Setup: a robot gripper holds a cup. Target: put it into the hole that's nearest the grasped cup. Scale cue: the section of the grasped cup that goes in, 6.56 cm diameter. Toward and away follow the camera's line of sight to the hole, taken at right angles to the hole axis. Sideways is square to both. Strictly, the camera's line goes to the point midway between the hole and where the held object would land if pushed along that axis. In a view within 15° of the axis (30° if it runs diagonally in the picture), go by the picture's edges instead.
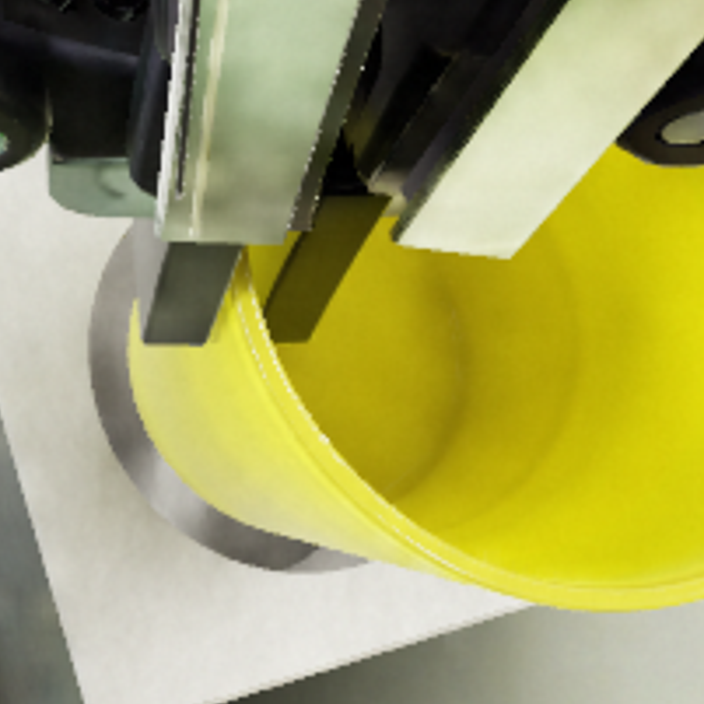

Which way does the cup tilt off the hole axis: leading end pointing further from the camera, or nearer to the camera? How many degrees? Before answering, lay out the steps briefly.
If it were straight, the cup would be seen about 26° from end-on
It's seen about 23° from end-on
Its back end leans 26 - 23 = 3° nearer to the camera, so its leading end points further from the camera
Answer: further, 3°

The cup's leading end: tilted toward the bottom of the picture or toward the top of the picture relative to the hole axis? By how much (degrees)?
0°
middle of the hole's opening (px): (293, 360)
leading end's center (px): (298, 359)
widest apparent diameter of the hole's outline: 426 px
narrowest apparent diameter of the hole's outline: 388 px
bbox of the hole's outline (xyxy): [88, 157, 488, 573]
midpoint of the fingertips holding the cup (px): (216, 265)
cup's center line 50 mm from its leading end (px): (445, 292)
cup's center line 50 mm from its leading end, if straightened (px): (464, 282)
